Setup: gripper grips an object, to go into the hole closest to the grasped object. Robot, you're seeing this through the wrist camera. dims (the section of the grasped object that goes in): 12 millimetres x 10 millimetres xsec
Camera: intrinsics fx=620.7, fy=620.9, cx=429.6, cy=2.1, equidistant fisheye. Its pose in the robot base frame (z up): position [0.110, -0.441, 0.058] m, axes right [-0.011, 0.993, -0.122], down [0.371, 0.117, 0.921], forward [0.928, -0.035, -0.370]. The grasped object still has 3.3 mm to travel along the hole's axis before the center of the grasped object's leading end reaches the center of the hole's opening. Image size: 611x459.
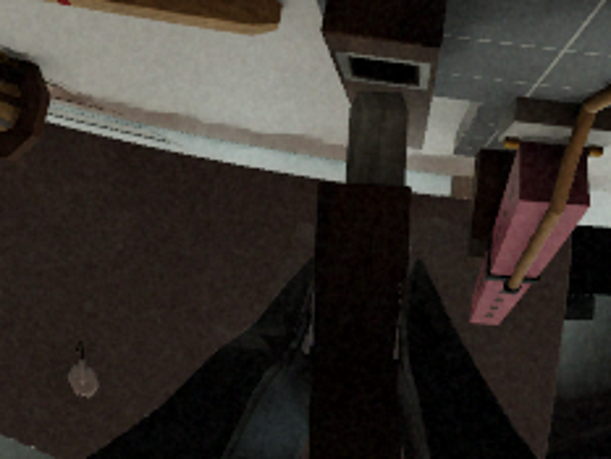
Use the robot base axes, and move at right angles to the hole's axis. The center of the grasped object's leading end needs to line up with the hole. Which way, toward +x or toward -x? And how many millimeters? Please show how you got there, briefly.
Move to the right ≈ -0.1 mm, along [0.10, 1.00, 0.00]
Move away from the viewer ≈ -4.7 mm, along [1.00, -0.10, 0.00]
x: -0.1 × 0.1 + -4.7 × 1.0 = -4.7 mm
Answer: 4.7 mm -x

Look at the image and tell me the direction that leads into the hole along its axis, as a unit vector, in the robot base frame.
[0.00, 0.00, -1.00]

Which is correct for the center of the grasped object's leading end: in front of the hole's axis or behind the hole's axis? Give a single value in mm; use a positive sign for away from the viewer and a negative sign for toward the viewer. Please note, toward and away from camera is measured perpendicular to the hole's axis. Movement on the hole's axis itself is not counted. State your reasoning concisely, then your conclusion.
Leading end at (381, 96), hole at (384, 72)
Gap along the axis ≈ 3.3 mm
Pushed straight in, it lands at (383, 78)
Its miss has a component of 6.6 px away from the viewer
Scale that way ≈ 1.41 px/mm
Offset = 6.6 / 1.41 = 4.7 mm
Answer: 4.7

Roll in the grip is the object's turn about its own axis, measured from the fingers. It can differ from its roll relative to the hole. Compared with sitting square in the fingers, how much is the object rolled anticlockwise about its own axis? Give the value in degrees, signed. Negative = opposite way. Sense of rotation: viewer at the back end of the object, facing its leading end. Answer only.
-2

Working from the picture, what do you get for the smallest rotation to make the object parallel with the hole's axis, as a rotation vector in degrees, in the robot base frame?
[5, -3, 0]

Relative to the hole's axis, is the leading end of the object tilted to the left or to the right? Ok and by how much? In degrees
5° left

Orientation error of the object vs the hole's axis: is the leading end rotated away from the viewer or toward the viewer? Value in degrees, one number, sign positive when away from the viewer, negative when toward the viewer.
-3

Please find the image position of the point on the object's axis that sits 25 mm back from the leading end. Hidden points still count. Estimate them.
(374, 236)

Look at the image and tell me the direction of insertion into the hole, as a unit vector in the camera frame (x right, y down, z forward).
[0.12, -0.92, 0.37]

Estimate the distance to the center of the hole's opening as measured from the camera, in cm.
10.8 cm

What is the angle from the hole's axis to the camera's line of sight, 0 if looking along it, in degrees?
75

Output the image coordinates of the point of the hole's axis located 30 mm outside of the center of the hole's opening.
(359, 245)

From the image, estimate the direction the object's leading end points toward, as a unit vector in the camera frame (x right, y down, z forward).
[0.04, -0.95, 0.32]

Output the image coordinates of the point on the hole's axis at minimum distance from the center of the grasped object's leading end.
(381, 90)

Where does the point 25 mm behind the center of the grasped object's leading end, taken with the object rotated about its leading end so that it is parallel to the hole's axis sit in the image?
(361, 235)
